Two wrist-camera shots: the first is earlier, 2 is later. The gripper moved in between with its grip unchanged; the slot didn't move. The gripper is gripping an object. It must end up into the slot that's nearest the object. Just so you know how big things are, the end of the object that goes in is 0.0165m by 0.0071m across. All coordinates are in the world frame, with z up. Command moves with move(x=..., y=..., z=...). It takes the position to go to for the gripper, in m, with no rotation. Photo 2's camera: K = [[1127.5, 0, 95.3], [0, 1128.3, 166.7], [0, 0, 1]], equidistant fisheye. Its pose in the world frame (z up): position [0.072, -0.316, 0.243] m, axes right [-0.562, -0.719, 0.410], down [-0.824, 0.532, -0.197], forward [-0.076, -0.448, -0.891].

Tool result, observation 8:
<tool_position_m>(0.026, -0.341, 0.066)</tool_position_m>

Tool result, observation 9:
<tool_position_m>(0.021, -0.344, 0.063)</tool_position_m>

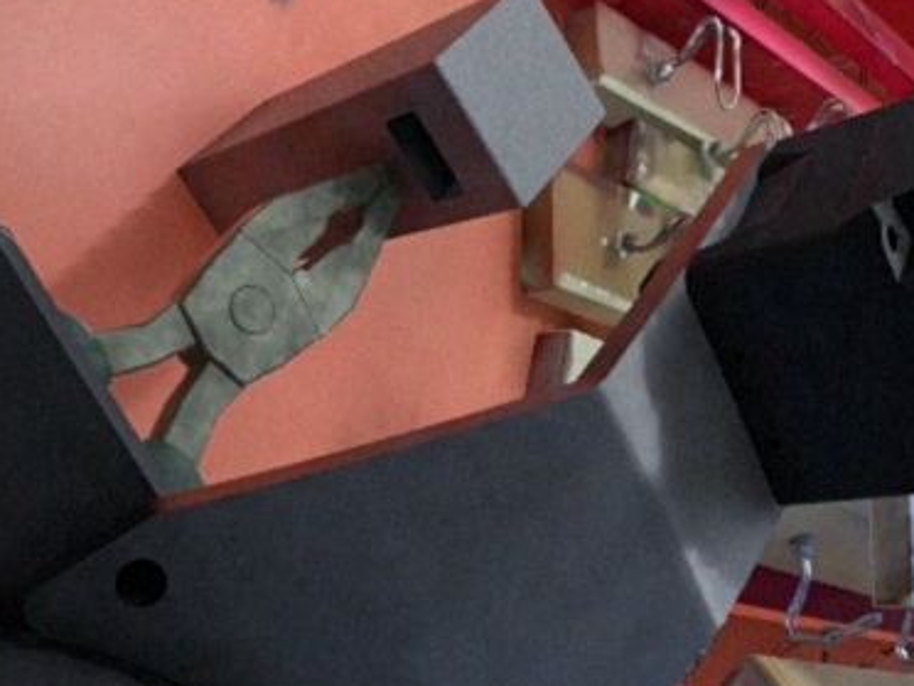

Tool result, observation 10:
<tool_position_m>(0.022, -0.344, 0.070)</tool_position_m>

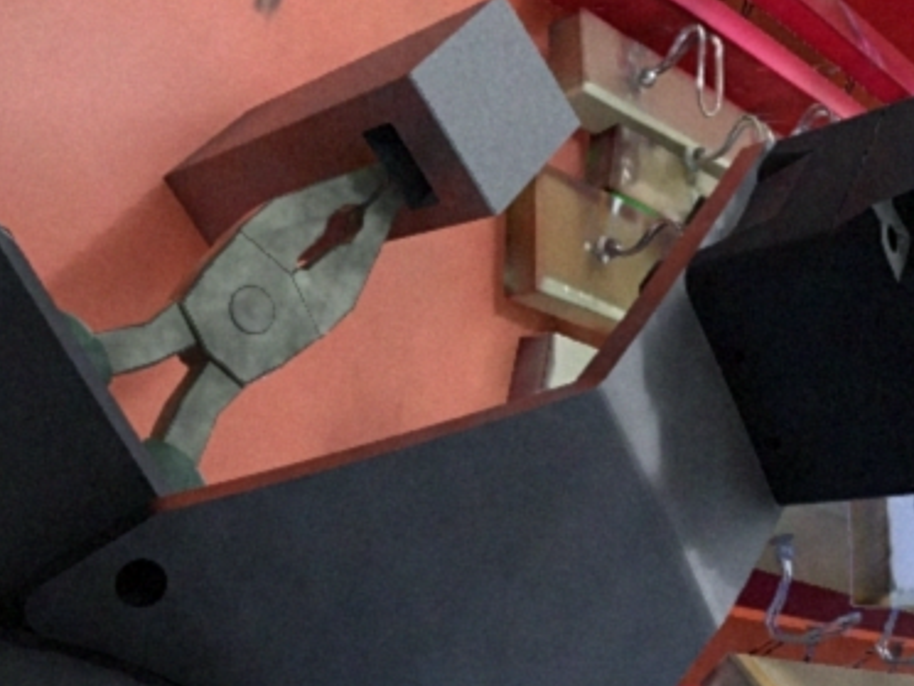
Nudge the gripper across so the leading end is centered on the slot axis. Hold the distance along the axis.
move(x=0.024, y=-0.344, z=0.075)
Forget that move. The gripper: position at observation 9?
(0.021, -0.344, 0.063)
